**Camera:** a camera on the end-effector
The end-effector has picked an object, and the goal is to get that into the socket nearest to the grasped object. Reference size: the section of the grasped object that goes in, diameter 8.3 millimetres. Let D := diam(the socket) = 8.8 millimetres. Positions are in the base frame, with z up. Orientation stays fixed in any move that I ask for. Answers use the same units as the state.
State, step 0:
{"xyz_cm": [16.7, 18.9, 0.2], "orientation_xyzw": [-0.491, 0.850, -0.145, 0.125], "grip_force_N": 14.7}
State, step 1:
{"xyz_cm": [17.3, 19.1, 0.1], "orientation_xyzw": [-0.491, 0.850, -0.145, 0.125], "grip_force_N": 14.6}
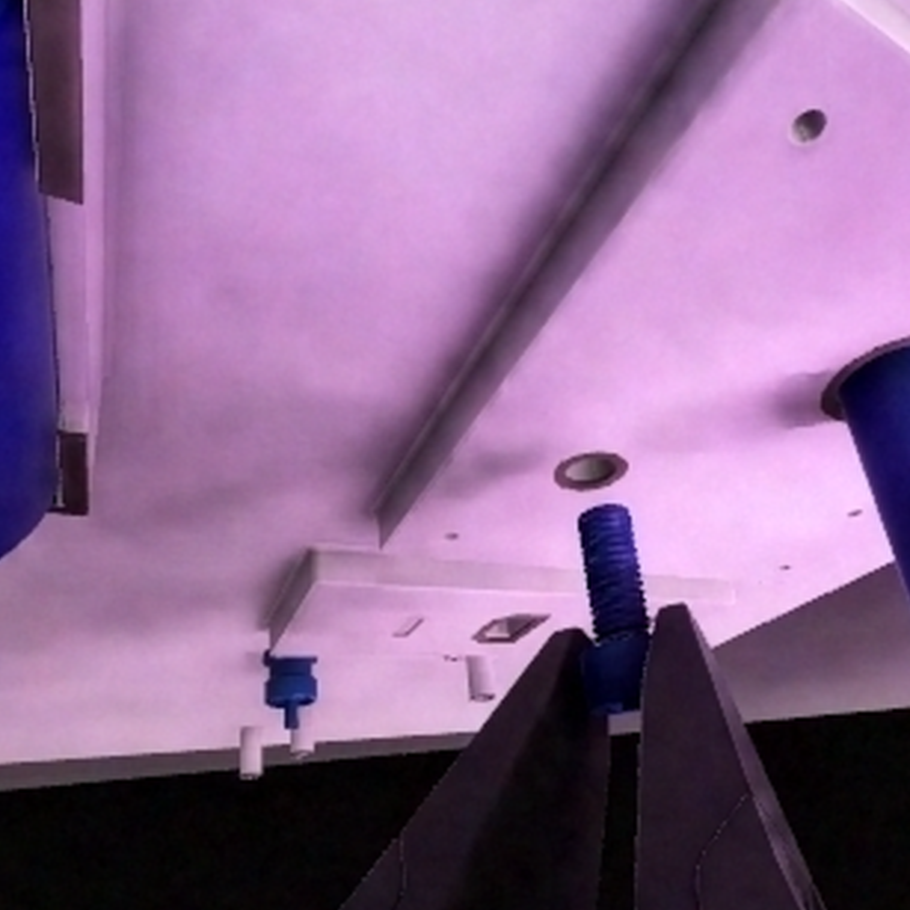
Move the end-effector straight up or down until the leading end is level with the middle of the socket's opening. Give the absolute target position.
[17.3, 19.1, -1.2]
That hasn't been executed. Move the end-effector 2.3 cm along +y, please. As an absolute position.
[17.3, 21.4, 0.1]
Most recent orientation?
[-0.491, 0.850, -0.145, 0.125]
